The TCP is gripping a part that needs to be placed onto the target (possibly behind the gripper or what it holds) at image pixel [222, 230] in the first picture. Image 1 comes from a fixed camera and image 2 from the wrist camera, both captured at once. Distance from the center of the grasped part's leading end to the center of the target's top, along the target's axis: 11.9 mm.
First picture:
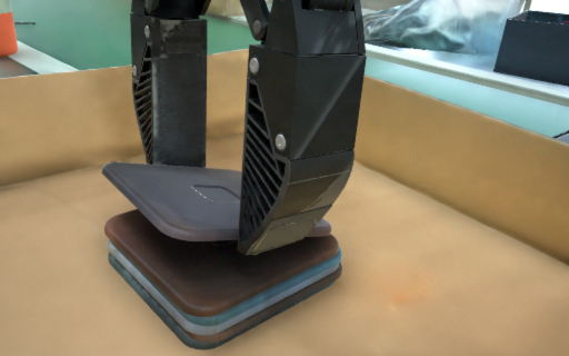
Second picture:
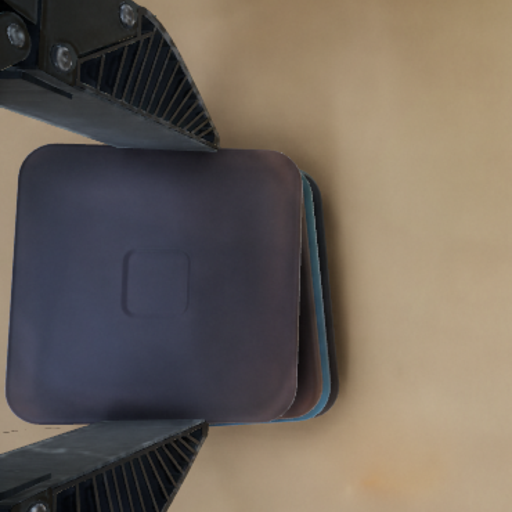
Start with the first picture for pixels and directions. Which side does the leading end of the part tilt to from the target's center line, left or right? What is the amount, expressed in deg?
11° left

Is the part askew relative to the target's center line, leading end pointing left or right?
left

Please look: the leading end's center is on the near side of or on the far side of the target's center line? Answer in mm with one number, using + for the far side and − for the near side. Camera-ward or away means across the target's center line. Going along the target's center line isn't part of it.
3.7

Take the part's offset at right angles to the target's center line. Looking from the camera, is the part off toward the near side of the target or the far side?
Far side

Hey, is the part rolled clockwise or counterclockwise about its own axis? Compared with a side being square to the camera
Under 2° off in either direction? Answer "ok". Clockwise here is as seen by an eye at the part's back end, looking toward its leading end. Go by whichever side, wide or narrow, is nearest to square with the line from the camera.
counterclockwise

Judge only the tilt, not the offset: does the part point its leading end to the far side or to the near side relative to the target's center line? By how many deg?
11° to the near side

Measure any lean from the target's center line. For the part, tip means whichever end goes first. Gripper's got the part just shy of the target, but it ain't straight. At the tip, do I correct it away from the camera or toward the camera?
Away

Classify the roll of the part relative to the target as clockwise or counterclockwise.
clockwise
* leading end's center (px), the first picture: (215, 200)
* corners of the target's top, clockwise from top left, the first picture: (95, 219), (238, 176), (348, 241), (196, 315)
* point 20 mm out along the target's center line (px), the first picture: (223, 187)
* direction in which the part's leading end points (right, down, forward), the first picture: [-0.24, 0.94, 0.23]
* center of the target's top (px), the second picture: (185, 297)
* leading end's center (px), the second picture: (160, 282)
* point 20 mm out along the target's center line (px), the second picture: (144, 302)
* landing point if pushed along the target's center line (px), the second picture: (183, 280)
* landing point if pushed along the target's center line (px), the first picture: (215, 225)

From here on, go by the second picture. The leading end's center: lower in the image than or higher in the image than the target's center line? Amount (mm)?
4.7 mm higher

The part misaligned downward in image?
No
